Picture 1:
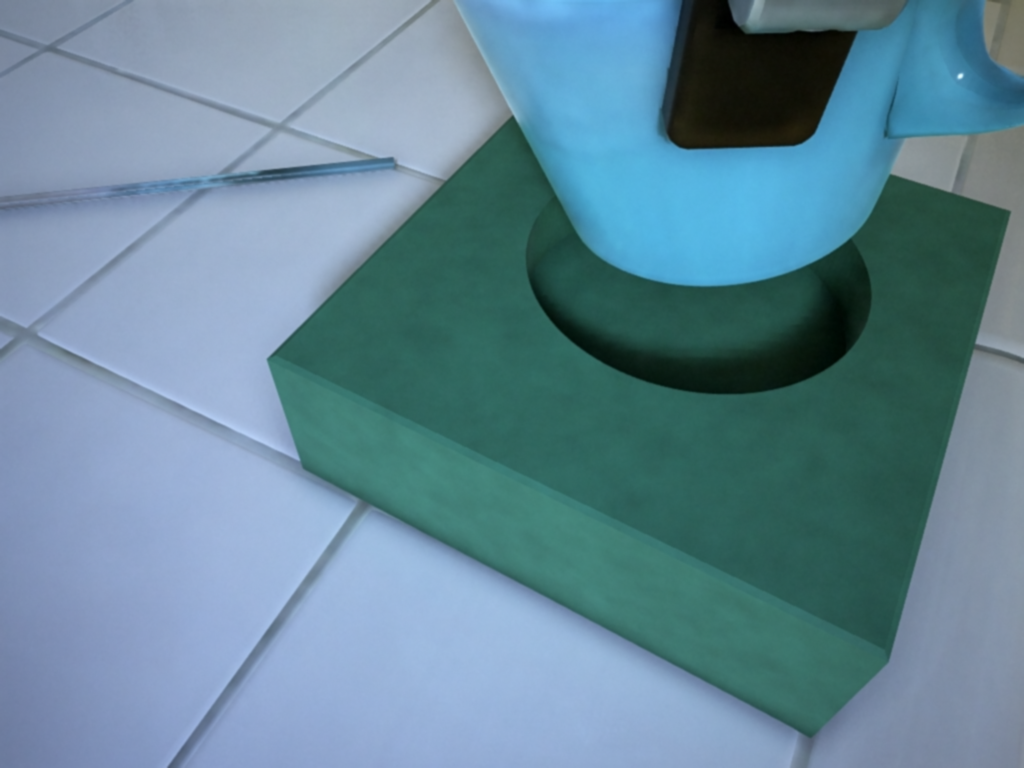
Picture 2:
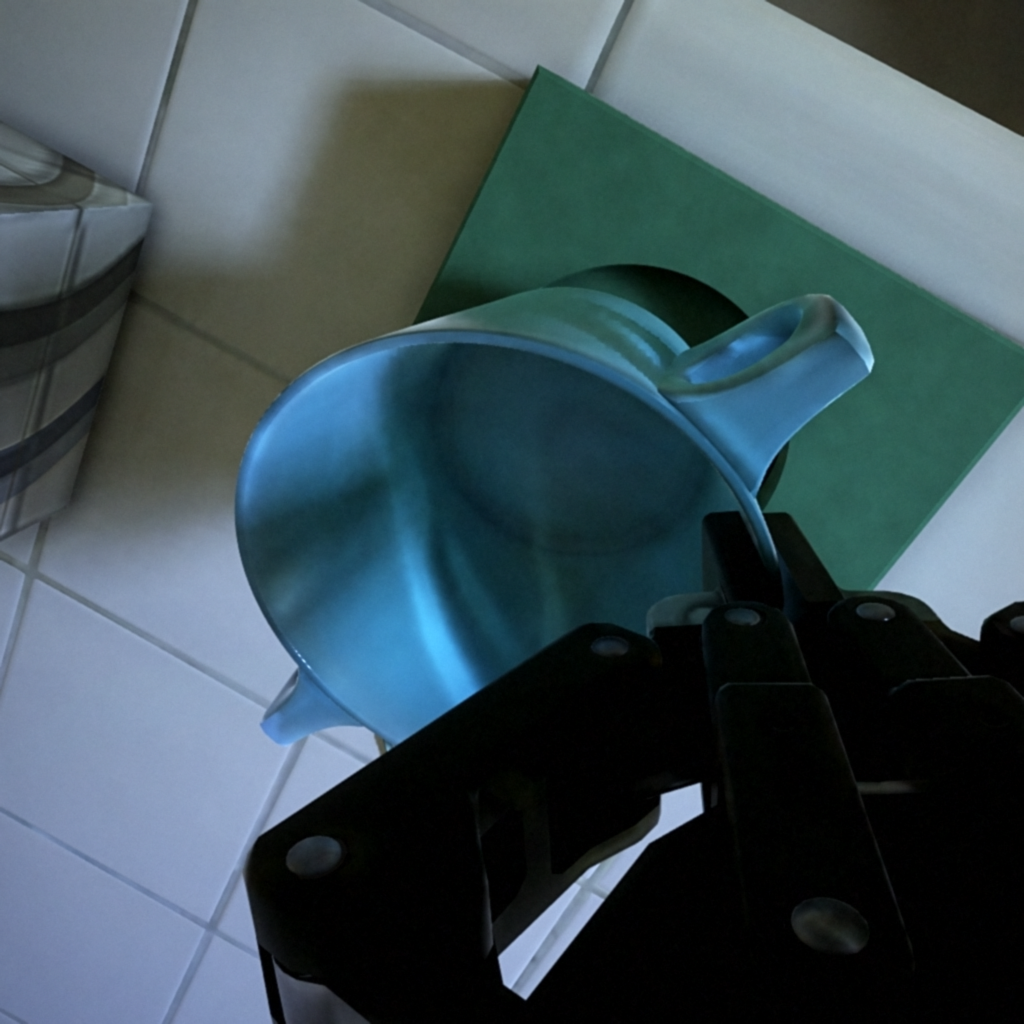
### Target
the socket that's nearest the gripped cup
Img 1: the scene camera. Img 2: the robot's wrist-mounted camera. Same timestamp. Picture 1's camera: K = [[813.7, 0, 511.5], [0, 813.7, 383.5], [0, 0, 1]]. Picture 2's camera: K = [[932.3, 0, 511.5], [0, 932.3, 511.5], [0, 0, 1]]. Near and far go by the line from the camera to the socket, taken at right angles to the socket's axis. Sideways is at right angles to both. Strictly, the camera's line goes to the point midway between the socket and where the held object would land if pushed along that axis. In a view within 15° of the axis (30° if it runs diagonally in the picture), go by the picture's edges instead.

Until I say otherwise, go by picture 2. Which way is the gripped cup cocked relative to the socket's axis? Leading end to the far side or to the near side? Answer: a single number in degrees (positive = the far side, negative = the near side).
-13
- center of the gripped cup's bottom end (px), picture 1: [717, 191]
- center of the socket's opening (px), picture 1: [695, 260]
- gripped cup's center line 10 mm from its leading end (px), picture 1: [716, 153]
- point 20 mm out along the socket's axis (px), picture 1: [714, 188]
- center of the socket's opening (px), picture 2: [621, 429]
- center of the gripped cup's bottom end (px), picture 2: [572, 423]
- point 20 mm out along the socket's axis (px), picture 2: [611, 453]
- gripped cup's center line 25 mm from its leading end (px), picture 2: [546, 479]
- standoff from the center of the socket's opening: 11.5 mm
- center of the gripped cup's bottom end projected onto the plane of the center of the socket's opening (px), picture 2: [580, 411]
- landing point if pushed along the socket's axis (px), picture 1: [707, 231]
